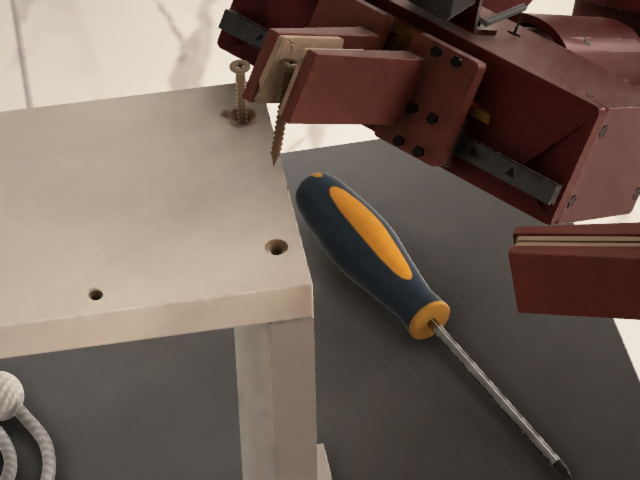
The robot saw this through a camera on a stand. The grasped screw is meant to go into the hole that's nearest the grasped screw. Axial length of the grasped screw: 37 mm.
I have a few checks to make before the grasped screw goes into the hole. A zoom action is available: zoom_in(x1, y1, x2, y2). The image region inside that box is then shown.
zoom_in(150, 60, 350, 260)
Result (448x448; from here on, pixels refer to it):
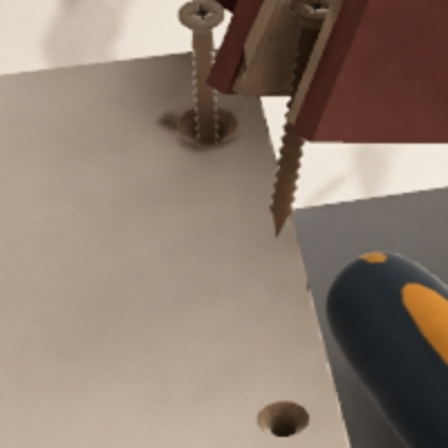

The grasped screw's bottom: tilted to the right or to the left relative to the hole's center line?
left

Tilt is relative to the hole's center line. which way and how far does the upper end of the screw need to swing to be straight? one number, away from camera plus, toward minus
-12°

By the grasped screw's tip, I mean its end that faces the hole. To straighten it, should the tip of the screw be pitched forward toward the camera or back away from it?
The tip should be pitched back away from the camera.
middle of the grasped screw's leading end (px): (276, 238)
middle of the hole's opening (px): (283, 419)
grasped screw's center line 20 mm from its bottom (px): (297, 112)
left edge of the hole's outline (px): (260, 420)
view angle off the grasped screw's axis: 62°
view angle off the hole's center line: 48°
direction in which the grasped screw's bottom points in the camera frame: [-0.16, 0.86, 0.49]
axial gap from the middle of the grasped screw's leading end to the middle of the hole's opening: 34.9 mm
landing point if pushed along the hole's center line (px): (283, 421)
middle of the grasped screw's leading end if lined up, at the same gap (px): (275, 236)
